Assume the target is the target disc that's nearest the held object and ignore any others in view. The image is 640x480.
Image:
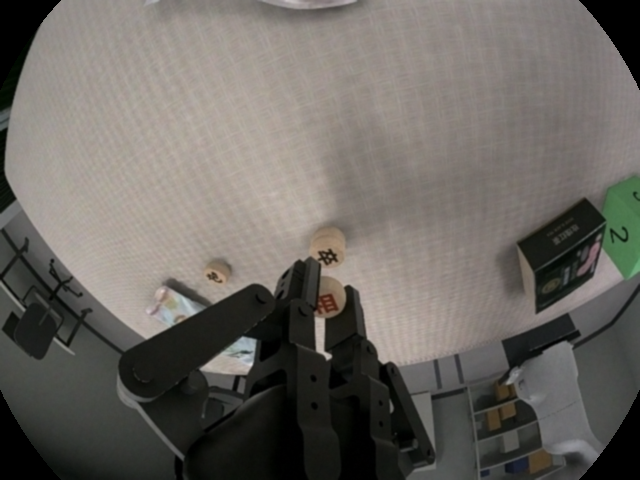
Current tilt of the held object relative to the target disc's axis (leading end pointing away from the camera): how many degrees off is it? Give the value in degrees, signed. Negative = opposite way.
11

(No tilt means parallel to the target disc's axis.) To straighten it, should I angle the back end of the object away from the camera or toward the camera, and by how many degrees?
Away from the camera, 11 degrees

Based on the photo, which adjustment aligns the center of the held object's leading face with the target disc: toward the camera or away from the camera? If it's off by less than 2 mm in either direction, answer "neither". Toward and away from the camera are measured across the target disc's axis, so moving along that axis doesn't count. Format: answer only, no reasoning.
away

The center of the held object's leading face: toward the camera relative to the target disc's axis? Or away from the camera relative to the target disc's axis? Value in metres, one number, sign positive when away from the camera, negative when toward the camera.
-0.0044

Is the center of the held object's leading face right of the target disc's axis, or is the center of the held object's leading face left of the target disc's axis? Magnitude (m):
left, 0.0005 m

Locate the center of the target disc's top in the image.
[327, 257]

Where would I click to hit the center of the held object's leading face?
[323, 291]

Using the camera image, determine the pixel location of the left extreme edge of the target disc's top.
[309, 256]

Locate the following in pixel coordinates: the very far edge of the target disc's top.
[326, 269]

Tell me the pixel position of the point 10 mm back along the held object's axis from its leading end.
[322, 303]

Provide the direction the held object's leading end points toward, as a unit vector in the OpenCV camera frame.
[0.05, -0.49, 0.87]

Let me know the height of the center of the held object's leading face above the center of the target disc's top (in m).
0.0316 m

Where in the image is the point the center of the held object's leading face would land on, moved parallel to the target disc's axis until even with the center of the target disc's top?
[326, 252]
